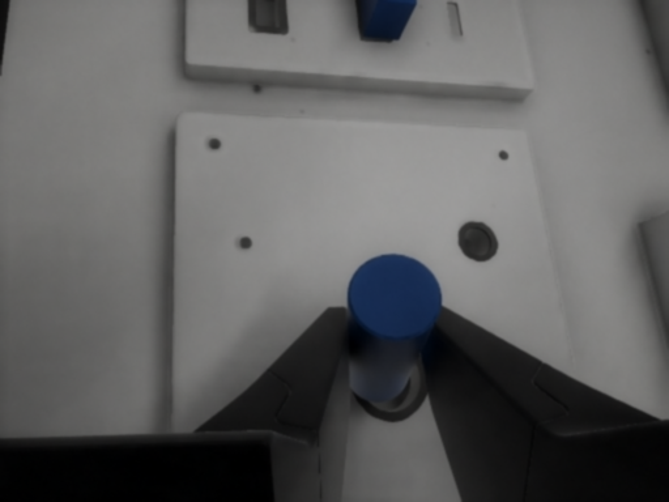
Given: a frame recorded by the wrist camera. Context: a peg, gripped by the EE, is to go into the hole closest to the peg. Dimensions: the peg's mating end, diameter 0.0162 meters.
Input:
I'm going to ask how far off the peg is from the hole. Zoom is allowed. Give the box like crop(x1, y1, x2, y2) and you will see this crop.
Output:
crop(290, 230, 560, 500)
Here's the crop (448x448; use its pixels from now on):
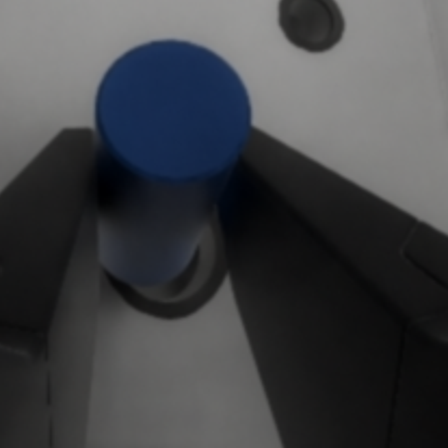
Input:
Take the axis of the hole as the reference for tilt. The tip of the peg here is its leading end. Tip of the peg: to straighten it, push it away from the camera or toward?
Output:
Toward
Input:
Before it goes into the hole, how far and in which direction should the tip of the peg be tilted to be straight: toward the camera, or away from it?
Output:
11° toward the camera
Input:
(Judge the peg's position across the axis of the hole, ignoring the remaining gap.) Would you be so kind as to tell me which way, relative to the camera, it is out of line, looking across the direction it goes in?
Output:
Toward the camera
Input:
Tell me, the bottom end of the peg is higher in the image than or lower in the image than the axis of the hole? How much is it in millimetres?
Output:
3 mm higher
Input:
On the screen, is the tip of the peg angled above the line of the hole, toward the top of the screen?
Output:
No
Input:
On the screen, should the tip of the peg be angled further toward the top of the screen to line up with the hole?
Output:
Yes
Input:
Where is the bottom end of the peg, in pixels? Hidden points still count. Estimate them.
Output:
[143, 233]
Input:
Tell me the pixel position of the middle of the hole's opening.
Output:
[166, 246]
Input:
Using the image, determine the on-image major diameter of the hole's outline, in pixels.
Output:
112
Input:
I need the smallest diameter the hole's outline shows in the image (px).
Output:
100
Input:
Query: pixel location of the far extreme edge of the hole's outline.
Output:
[215, 235]
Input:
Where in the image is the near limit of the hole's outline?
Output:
[115, 257]
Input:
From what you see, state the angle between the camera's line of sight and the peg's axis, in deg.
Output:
15
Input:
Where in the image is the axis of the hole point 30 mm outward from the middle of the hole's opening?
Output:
[241, 232]
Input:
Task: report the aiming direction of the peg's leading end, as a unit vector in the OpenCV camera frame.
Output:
[0.01, 0.47, 0.88]
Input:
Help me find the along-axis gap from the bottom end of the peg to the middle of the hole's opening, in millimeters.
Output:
4
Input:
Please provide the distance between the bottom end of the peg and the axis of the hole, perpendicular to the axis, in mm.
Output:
5
